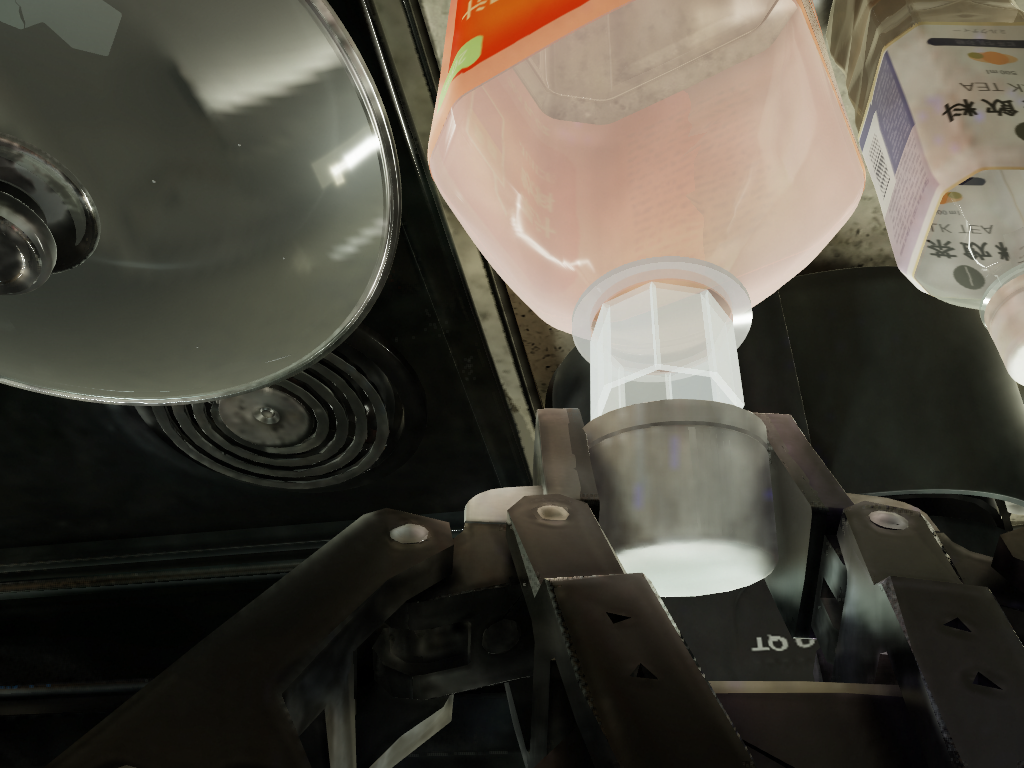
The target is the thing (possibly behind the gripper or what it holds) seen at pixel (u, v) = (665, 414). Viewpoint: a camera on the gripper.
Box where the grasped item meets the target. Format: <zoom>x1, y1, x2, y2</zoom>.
<zoom>510, 330, 870, 690</zoom>
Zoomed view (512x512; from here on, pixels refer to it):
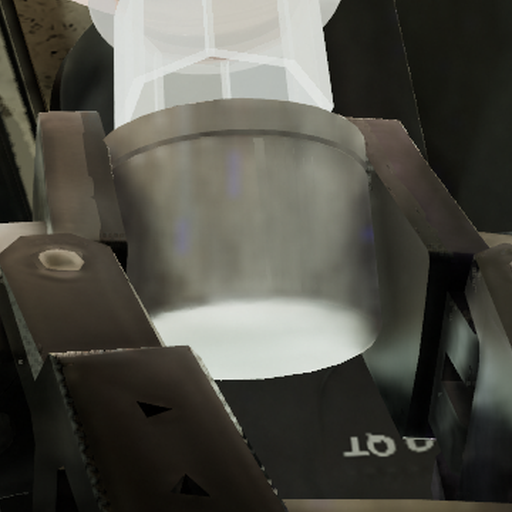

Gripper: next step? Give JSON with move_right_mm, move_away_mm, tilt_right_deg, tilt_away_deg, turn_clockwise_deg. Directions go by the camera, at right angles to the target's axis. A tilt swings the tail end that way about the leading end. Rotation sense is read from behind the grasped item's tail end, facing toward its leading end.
{"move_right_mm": -0.3, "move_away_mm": 1.9, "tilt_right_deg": 0, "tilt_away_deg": -13, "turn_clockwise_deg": 0}
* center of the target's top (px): [221, 120]
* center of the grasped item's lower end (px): [226, 153]
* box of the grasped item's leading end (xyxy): [92, 92, 364, 205]
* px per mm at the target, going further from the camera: 5.1
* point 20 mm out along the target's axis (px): [232, 257]
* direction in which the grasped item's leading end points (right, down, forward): [0.00, -0.88, 0.48]
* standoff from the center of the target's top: 6.7 mm
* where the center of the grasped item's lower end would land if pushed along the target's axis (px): [222, 110]
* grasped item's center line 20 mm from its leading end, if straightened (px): [238, 299]
